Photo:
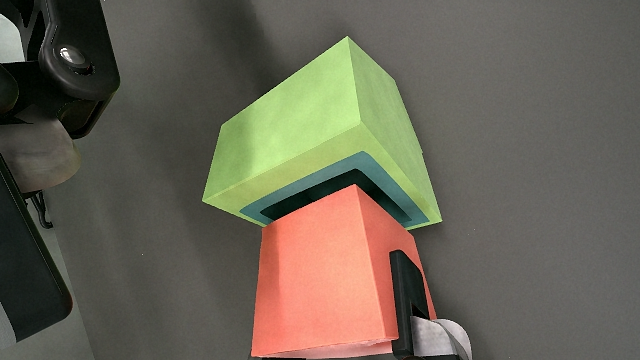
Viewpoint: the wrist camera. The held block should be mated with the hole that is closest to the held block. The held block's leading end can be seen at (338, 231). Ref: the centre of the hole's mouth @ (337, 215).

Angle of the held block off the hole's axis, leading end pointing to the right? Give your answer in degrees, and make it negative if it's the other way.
0

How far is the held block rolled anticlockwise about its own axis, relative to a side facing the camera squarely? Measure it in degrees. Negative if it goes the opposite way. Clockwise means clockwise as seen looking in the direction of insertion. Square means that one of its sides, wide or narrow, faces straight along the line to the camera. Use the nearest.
32

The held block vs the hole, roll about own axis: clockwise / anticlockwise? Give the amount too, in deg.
1 deg anticlockwise

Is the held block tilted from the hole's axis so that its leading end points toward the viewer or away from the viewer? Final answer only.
away

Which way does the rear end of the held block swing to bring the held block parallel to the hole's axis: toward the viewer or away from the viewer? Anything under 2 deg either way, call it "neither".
away
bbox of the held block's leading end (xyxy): [255, 182, 414, 261]
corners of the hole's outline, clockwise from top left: (252, 210), (358, 167), (413, 220), (324, 243)
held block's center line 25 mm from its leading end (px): (341, 277)
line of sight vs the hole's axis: 65 deg
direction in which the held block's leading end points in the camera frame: [-0.02, -0.79, 0.62]
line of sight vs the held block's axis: 63 deg

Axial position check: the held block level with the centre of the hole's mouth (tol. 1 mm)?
no
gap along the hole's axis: 7.7 mm
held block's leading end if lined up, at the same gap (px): (338, 228)
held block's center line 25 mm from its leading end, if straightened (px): (341, 278)
